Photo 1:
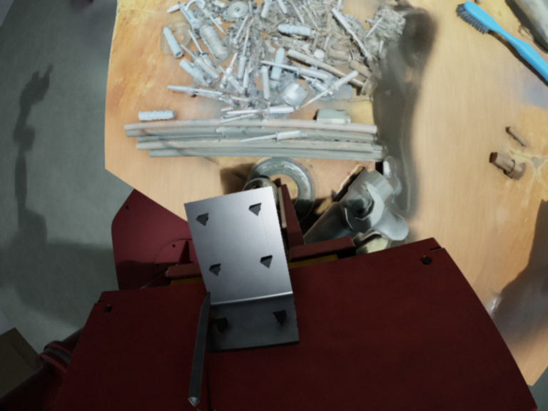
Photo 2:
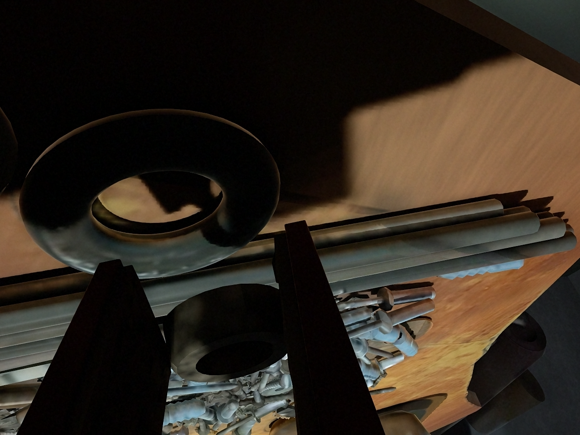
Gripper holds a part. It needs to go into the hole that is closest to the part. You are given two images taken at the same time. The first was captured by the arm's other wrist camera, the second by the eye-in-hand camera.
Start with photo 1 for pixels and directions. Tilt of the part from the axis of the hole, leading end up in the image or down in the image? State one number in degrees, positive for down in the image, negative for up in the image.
-2

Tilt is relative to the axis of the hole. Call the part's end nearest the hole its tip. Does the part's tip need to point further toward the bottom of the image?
Yes
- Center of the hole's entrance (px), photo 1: [279, 193]
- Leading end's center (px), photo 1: [261, 195]
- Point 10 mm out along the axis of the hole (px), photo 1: [277, 194]
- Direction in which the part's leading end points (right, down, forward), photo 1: [0.14, -0.14, 0.98]
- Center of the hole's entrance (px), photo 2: [162, 224]
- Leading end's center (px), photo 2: [226, 316]
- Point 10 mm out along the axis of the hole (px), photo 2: [169, 266]
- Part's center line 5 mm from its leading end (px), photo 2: [231, 341]
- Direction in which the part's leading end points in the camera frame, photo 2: [-0.26, -0.79, 0.55]
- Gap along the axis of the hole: 22.7 mm
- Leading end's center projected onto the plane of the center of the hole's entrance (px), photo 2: [205, 216]
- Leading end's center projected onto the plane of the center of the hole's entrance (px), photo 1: [266, 193]

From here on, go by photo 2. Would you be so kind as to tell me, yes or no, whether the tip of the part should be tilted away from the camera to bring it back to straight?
No

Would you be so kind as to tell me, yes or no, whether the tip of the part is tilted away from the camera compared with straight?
Yes
